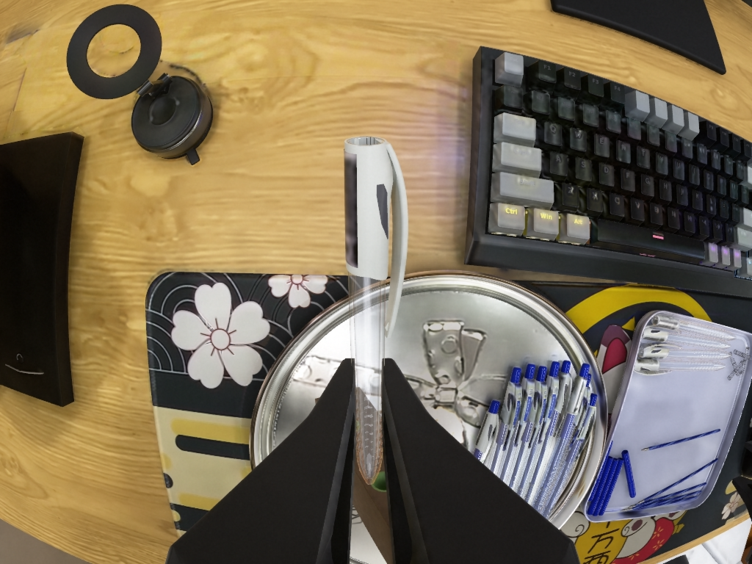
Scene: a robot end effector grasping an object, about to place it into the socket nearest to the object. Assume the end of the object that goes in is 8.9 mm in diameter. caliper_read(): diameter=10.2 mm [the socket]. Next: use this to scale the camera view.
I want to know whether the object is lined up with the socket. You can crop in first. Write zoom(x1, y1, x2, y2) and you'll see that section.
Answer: zoom(310, 390, 460, 540)
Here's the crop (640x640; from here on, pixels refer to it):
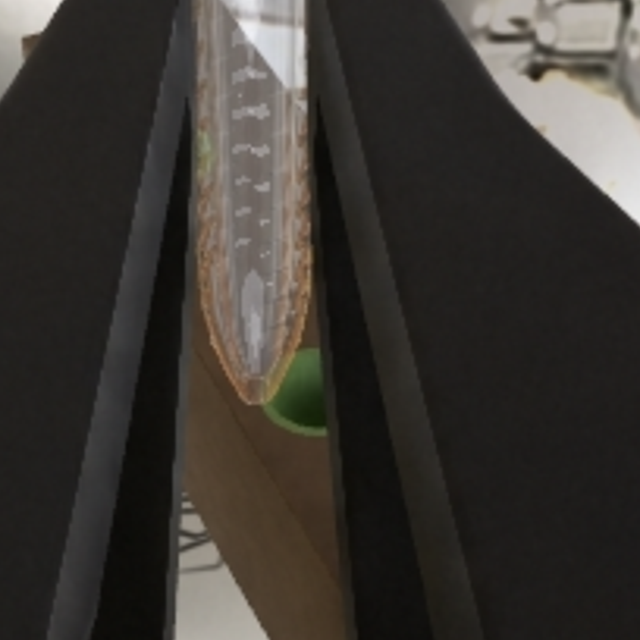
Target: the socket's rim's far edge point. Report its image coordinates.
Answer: [317, 355]
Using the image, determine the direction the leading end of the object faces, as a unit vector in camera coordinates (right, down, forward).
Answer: [-0.01, 0.83, 0.56]
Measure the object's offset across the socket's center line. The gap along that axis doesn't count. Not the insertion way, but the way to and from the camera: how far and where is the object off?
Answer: 9.9 mm too close to the camera
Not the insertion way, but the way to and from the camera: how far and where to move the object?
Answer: 9.9 mm farther from the camera
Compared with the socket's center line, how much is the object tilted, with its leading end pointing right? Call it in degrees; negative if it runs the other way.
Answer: -1
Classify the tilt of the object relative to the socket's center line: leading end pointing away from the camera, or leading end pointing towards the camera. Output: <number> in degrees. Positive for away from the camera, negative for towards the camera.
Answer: 13
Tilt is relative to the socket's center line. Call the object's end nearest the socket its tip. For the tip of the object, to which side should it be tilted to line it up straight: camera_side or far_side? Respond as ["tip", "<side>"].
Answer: ["tip", "camera_side"]
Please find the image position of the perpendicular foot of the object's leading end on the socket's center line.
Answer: [318, 312]
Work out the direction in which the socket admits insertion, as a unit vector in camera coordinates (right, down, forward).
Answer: [0.01, 0.93, 0.36]
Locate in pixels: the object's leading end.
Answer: [256, 389]
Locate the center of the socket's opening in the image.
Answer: [318, 391]
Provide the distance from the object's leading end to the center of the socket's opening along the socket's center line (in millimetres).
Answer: 12.5 mm
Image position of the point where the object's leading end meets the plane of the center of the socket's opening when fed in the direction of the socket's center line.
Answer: [259, 466]
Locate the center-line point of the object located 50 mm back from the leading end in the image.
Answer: [252, 80]
